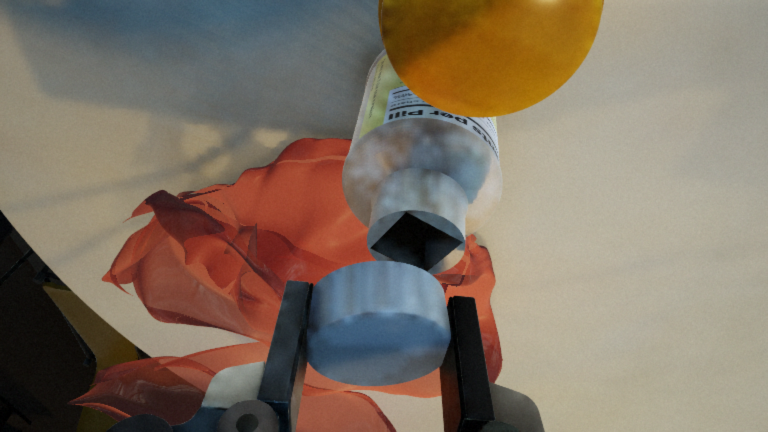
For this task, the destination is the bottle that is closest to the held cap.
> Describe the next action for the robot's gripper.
Swing the held cap's tail end 10 degrees left, pivoting on its leading end. Shift the held cap 9.5 mm right and 2.9 mm closer to the camera. Then slide it straight on.
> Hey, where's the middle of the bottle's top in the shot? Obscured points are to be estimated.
(415, 245)
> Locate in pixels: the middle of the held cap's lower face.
(376, 304)
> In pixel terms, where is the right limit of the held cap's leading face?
(444, 303)
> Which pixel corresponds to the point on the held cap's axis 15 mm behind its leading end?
(379, 351)
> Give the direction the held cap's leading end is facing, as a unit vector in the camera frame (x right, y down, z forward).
[-0.06, -0.71, 0.70]
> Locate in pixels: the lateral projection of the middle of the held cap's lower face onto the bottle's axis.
(410, 302)
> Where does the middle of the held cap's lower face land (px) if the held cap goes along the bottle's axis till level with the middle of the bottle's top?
(385, 247)
